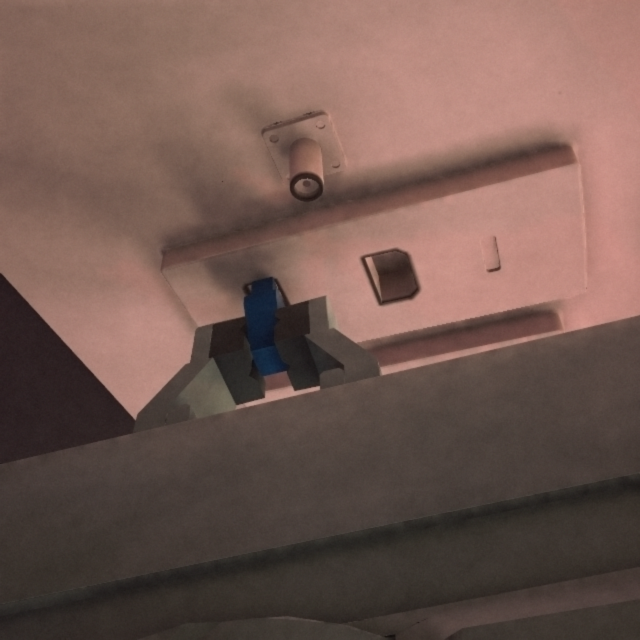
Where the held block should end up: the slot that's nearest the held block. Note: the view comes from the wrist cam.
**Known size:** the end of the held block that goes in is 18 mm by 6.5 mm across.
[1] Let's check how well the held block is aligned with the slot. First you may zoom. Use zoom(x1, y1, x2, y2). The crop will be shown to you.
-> zoom(120, 190, 340, 410)
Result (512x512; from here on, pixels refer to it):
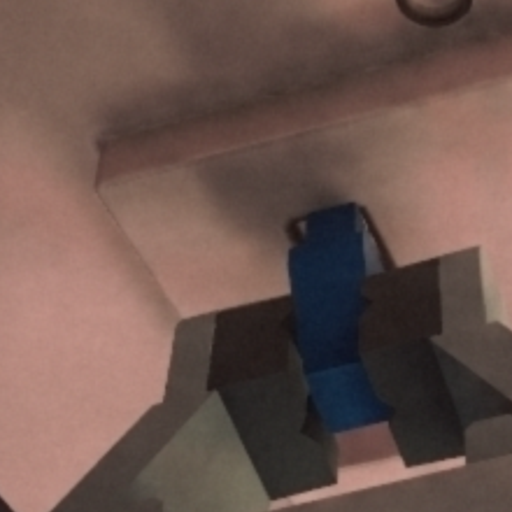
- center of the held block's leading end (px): (354, 262)
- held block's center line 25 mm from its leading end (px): (352, 391)
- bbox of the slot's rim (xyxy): [293, 209, 410, 323]
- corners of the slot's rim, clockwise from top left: (293, 224), (357, 209), (410, 309), (350, 323)
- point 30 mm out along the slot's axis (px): (349, 457)
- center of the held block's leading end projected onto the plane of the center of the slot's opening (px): (354, 246)
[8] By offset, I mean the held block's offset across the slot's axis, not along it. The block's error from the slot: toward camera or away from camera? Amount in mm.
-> Toward camera, 4.1 mm.
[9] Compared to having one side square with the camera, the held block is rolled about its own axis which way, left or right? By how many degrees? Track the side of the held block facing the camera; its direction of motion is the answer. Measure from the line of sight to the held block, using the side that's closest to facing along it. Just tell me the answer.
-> left, 19.9°
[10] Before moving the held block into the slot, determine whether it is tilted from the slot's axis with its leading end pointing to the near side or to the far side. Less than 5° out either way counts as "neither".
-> far side
